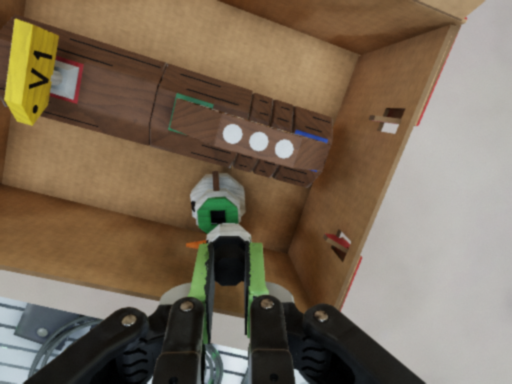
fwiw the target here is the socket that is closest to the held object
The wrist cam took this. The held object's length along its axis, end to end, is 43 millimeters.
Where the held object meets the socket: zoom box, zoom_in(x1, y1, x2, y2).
zoom_in(180, 190, 280, 290)
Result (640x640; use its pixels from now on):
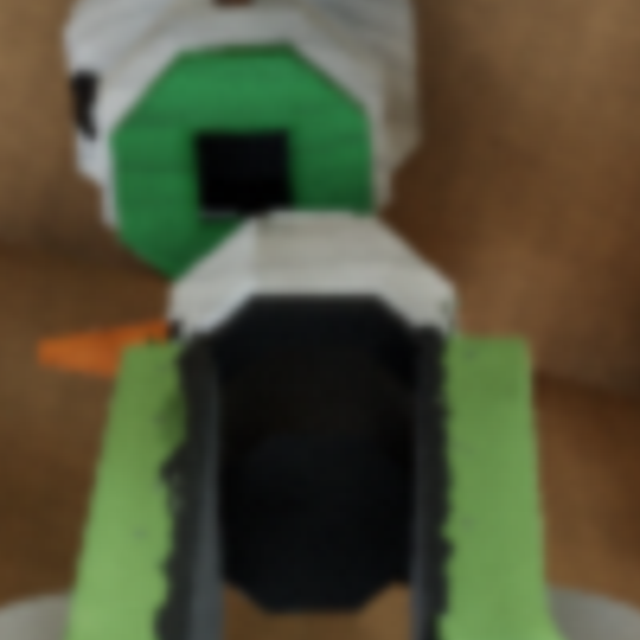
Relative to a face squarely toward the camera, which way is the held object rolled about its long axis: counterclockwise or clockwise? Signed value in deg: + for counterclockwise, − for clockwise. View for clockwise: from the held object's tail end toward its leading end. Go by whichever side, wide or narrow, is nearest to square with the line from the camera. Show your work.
Across its leading end, its midline runs from x=275, y=234 to x=346, y=234
Square to the camera, that would run from x=275, y=235 to x=346, y=234
So it's rolled about 1° clockwise
Answer: -1
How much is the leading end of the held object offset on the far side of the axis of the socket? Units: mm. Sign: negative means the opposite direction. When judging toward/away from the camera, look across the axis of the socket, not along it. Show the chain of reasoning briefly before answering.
Leading end at x=310, y=234, socket at x=243, y=180
Gap along the axis ≈ 6.5 mm
Pushed straight in, it lands at x=309, y=210
Its miss has a component of 32.4 px away from the camera
Scale that way ≈ 9.67 px/mm
Offset = 32.4 / 9.67 = 3.4 mm
Answer: 3.4
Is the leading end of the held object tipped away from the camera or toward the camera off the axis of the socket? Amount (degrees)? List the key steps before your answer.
If it were straight, the held object would be seen about 21° from end-on
It's seen about 31° from end-on
Its tail end leans 31 - 21 = 10° away from the camera, so its leading end points toward the camera
Answer: toward, 10°
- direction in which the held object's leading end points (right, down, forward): [-0.08, -0.42, 0.91]
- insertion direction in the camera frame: [-0.11, -0.26, 0.96]
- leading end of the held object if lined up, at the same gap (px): x=243, y=204
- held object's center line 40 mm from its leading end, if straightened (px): x=324, y=427
